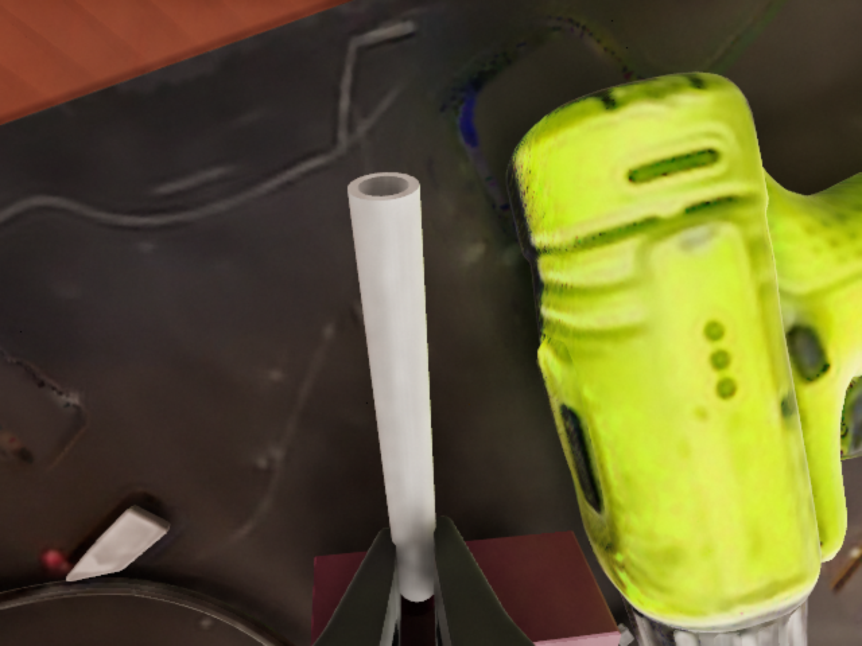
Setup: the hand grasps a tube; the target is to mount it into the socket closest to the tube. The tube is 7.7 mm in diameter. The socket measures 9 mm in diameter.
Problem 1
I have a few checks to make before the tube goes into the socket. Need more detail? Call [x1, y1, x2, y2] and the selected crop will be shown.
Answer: [240, 376, 510, 646]
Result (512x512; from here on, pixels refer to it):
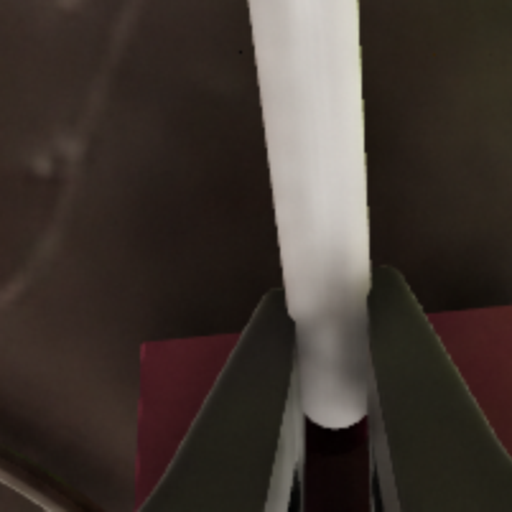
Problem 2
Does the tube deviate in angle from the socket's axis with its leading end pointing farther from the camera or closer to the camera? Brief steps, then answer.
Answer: If it were straight, the tube would be seen about 38° from end-on
It's seen about 30° from end-on
Its back end leans 38 - 30 = 8° closer to the camera, so its leading end points farther from the camera
Answer: Farther
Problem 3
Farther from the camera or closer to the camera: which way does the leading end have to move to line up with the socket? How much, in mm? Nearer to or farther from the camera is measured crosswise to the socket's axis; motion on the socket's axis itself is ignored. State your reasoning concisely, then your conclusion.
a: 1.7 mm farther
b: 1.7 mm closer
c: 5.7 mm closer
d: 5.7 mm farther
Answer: Leading end at (336, 390), socket at (330, 416)
Gap along the axis ≈ 6.1 mm
Pushed straight in, it lands at (336, 430)
Its miss has a component of 14.7 px closer to the camera
Scale that way ≈ 8.6 px/mm
Offset = 14.7 / 8.6 = 1.7 mm
Answer: a
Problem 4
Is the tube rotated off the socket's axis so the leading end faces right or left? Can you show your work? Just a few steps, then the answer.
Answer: Leading end at (336, 390)
30 mm back along its center line: (320, 197)
If it were straight, that would be at (340, 156)
The difference has a component of 19.7 px left
At about 11.68 px/mm, that's 19.7 / 11.68 = 1.7 mm
Its back end leans asin(1.7 / 30) = 3° that way, so its leading end points right
Answer: Right
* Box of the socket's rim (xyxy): [287, 378, 374, 456]
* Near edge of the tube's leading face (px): (336, 428)
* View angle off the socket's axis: 37°
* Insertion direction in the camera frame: [-0.02, 0.89, 0.46]
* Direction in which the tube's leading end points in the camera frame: [0.03, 0.81, 0.59]
